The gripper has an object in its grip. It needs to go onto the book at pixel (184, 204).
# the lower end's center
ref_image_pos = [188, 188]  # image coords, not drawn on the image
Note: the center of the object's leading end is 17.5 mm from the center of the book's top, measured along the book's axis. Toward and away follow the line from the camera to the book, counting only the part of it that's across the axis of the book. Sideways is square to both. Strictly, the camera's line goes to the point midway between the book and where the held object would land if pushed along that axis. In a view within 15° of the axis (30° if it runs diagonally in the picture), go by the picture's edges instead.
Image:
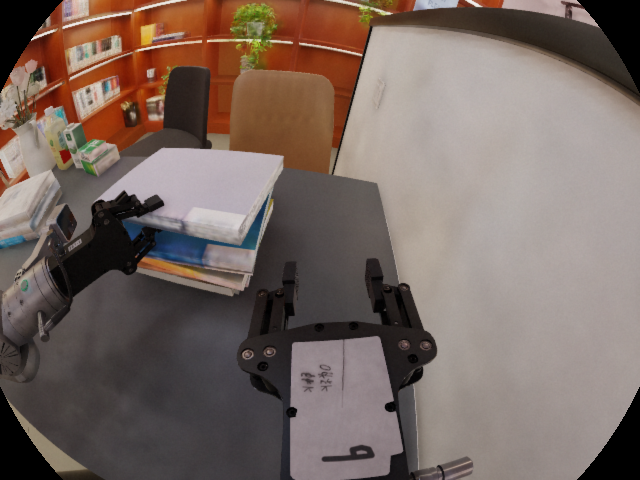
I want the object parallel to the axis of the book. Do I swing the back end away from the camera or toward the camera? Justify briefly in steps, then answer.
If it were straight, the object would be seen about 54° from end-on
It's seen about 61° from end-on
Its back end leans 61 - 54 = 7° away from the camera, so its lower end points toward the camera
=> toward

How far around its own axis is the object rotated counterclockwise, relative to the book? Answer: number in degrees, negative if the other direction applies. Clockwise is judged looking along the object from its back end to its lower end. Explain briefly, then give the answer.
Across its lower end, its midline runs from [134, 182] to [266, 198]
Matched to the book, that would run from [128, 187] to [268, 192]
So it's rolled about 7° clockwise
=> -7

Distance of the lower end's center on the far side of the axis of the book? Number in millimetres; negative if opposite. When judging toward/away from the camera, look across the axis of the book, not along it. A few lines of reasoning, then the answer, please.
Lower end at [188, 188], book at [184, 204]
Gap along the axis ≈ 17.5 mm
Pushed straight on, it lands at [191, 198]
Its miss has a component of 3.8 px away from the camera
Scale that way ≈ 0.44 px/mm
Offset = 3.8 / 0.44 = 8.6 mm
=> 8.6
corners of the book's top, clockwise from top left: [148, 167], [274, 177], [251, 266], [95, 239]
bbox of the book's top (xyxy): [95, 167, 274, 266]
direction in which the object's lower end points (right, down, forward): [-0.11, 0.73, 0.68]
